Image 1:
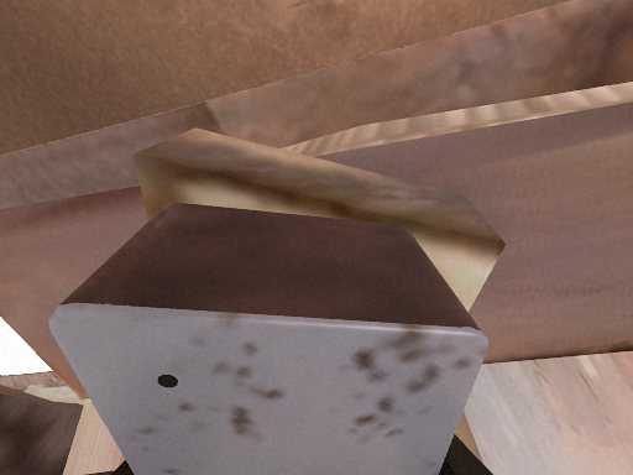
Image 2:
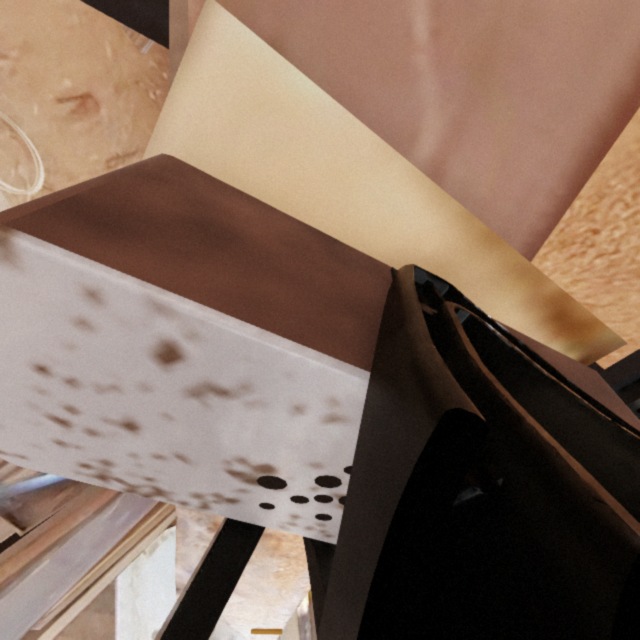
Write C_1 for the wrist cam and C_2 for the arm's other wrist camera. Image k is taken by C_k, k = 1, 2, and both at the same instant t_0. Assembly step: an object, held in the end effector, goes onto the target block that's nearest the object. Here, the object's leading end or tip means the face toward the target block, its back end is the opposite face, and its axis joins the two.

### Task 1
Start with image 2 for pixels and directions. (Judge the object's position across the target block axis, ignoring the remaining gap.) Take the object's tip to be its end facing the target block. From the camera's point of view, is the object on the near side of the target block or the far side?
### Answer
The far side.
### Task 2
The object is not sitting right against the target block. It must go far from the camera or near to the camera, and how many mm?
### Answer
Near to the camera, by 2 mm.
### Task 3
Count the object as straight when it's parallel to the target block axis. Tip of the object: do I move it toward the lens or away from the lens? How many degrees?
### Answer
Away from the lens, 7.8°
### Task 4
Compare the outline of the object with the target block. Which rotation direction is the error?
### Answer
Counterclockwise
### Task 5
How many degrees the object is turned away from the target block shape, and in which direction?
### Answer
6.9° counterclockwise
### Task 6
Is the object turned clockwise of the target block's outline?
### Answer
No.
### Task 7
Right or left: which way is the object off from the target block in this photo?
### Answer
It's off to the right.
